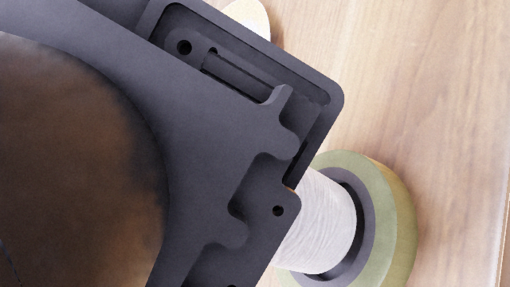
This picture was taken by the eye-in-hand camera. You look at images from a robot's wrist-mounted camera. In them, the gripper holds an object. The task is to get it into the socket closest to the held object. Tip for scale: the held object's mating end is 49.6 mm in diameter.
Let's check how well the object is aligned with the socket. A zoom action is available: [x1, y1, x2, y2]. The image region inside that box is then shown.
[260, 117, 430, 287]
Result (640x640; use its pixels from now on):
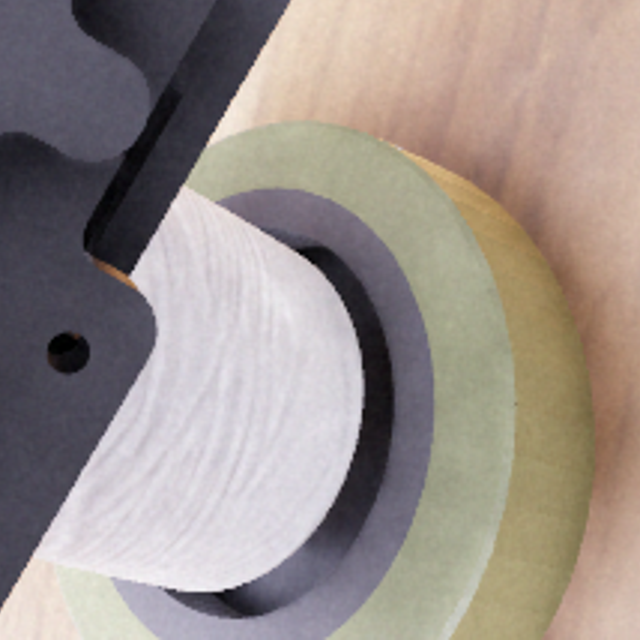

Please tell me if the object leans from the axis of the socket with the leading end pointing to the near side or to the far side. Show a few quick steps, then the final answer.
If it were straight, the object would be seen about 45° from end-on
It's seen about 43° from end-on
Its tail end leans 45 - 43 = 2° to the near side, so its leading end points to the far side
Final answer: Far side

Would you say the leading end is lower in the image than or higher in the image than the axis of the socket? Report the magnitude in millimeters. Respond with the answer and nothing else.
Lower, 0.2 mm

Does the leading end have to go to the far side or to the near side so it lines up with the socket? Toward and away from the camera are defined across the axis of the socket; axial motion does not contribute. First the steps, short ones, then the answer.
Leading end at (227, 413), socket at (234, 413)
Gap along the axis ≈ 4.0 mm
Pushed straight in, it lands at (247, 418)
Its miss has a component of 13.8 px to the near side
Scale that way ≈ 5.17 px/mm
Offset = 13.8 / 5.17 = 2.7 mm
Final answer: Far side

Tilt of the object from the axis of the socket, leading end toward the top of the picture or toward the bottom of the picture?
Down

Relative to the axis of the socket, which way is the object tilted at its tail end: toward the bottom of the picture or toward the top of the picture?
Up
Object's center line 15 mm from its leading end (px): (154, 383)
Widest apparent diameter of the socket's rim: 394 px
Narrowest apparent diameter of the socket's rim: 284 px
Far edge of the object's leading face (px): (118, 383)
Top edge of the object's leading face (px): (272, 253)
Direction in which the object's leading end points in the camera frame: [0.76, 0.39, 0.53]
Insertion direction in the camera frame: [0.80, 0.31, 0.52]
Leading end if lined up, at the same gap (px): (214, 408)
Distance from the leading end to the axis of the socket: 2.7 mm
